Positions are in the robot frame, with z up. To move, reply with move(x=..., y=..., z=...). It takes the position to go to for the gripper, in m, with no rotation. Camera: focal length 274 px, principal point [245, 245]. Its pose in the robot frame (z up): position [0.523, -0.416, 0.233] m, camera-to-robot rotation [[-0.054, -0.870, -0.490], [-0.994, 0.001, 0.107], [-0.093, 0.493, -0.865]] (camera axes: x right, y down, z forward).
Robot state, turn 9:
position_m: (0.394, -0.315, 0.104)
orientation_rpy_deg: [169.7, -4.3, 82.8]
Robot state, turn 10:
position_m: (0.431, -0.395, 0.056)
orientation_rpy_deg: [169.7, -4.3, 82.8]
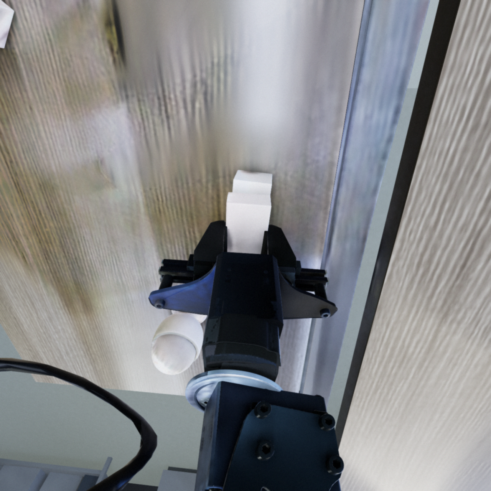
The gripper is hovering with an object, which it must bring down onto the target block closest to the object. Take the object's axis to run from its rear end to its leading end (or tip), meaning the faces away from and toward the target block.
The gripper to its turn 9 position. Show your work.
Now at (0.431, -0.395, 0.056)
Move by (-0.037, 0.080, 0.048)
x: 0.431 - 0.037 = 0.394
y: -0.395 + 0.080 = -0.315
z: 0.056 + 0.048 = 0.104
Answer: move(x=0.394, y=-0.315, z=0.104)
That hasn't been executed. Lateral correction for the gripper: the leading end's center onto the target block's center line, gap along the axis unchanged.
move(x=0.431, y=-0.395, z=0.056)
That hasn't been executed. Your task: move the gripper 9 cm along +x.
move(x=0.521, y=-0.395, z=0.056)
